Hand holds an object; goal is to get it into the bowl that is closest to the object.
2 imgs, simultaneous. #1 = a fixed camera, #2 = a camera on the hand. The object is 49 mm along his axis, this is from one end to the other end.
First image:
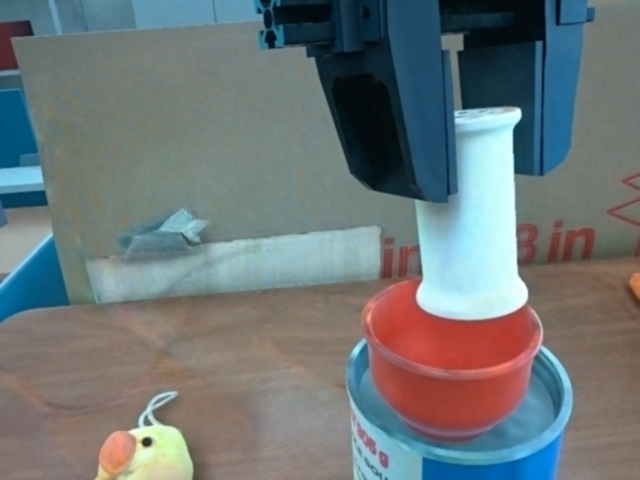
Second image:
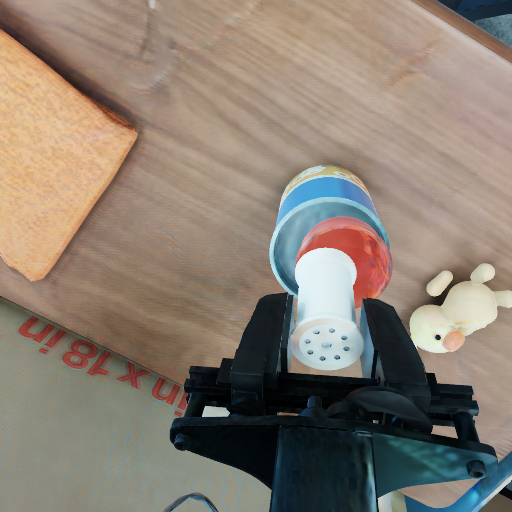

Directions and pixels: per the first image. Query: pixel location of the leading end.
(470, 296)
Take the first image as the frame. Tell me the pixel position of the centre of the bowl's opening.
(448, 317)
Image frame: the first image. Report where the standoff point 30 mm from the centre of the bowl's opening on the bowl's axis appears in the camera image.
(453, 214)
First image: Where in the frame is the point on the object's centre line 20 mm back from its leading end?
(465, 227)
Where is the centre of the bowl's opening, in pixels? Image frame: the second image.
(343, 269)
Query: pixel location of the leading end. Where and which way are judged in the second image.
(325, 273)
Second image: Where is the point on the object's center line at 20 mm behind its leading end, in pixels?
(325, 299)
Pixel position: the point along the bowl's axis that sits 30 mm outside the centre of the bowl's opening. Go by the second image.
(347, 300)
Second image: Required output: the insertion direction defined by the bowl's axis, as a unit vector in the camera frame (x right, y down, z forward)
[0.11, -0.41, 0.91]
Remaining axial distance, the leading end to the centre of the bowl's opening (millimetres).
3 mm
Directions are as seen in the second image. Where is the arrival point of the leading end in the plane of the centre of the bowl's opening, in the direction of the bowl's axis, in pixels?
(325, 270)
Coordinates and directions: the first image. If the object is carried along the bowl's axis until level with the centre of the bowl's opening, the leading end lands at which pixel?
(470, 306)
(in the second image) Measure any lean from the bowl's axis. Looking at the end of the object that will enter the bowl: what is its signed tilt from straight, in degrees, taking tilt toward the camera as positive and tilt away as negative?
9.4°
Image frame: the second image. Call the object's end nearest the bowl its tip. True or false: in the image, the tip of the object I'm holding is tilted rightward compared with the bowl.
True
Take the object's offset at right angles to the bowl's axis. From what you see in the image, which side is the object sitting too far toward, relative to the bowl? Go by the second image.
The left
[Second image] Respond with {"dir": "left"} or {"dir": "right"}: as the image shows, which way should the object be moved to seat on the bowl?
{"dir": "right"}
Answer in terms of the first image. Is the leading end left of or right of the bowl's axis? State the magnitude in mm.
5 mm right
